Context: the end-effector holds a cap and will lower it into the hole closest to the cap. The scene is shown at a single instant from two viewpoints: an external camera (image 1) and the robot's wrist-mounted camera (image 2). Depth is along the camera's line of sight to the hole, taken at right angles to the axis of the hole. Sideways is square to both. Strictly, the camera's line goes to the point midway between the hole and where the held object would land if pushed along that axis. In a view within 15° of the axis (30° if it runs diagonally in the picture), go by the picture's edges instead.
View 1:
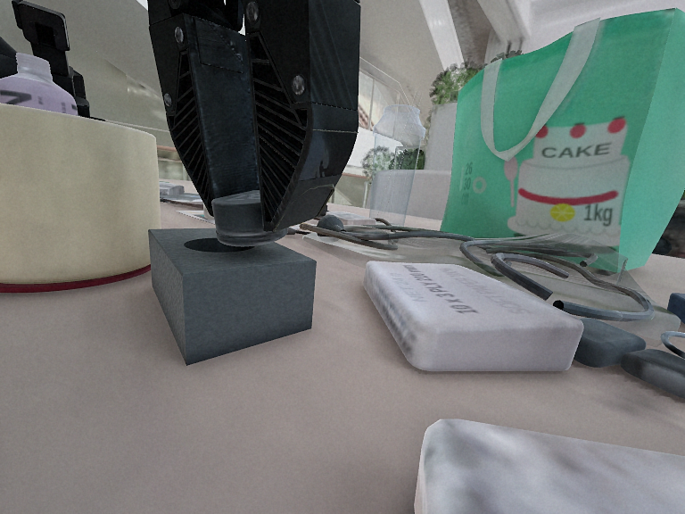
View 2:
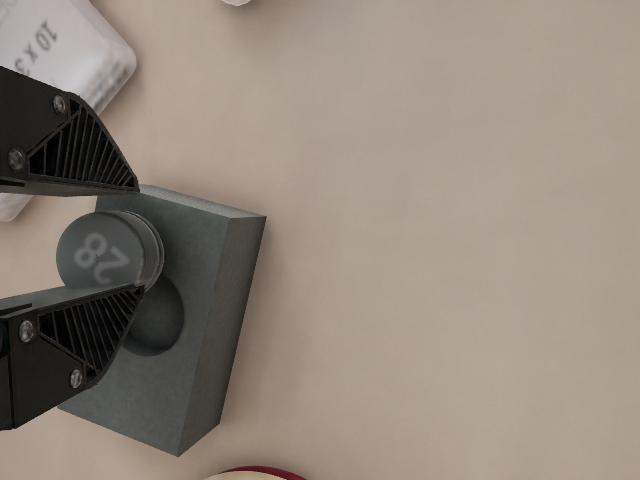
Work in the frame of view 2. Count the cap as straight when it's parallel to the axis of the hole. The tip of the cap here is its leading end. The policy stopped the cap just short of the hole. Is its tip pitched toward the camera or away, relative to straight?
Its tip is pitched away from the camera.

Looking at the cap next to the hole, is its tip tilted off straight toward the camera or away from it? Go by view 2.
Its tip is tilted off away from the camera.

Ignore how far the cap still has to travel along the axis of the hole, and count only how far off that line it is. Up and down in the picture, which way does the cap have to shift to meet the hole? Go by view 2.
Down

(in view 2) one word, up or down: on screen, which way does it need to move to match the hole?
down
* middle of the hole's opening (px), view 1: x=221, y=244
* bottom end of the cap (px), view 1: x=253, y=234
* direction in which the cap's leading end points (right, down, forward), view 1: [0.01, 0.91, 0.42]
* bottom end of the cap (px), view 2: x=121, y=255
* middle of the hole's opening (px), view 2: x=144, y=312
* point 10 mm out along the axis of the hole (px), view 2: x=127, y=317
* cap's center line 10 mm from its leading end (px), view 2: x=108, y=256
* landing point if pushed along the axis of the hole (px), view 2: x=135, y=253
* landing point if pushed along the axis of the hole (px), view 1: x=253, y=252
